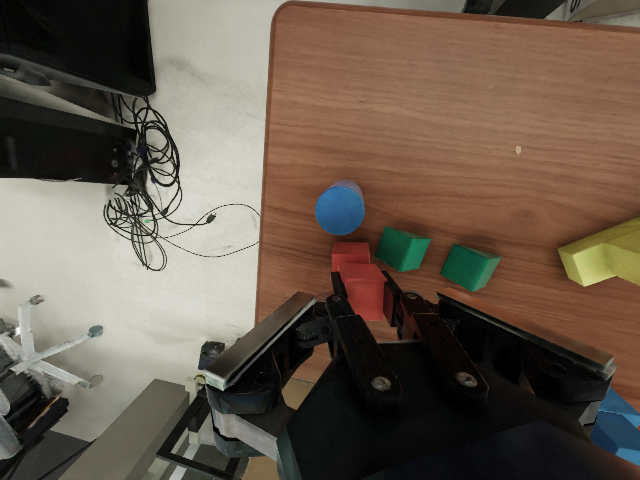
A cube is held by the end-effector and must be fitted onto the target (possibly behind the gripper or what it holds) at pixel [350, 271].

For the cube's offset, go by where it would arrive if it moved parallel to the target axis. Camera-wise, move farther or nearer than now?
Nearer

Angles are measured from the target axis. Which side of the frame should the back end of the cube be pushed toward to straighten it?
Left

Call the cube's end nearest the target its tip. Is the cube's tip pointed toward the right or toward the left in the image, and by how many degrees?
Toward the left, 10.1°

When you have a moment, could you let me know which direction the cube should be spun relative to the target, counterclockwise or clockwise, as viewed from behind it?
Counterclockwise

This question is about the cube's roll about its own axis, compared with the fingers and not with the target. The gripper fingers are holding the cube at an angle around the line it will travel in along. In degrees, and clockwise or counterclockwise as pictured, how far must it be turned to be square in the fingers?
3.5 degrees, counterclockwise

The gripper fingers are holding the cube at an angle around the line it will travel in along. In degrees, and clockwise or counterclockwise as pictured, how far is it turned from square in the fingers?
3.5 degrees, clockwise
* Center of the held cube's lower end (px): (355, 281)
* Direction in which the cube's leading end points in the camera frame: [-0.03, -0.23, 0.97]
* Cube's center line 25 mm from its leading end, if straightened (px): (354, 299)
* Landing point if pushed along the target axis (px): (355, 278)
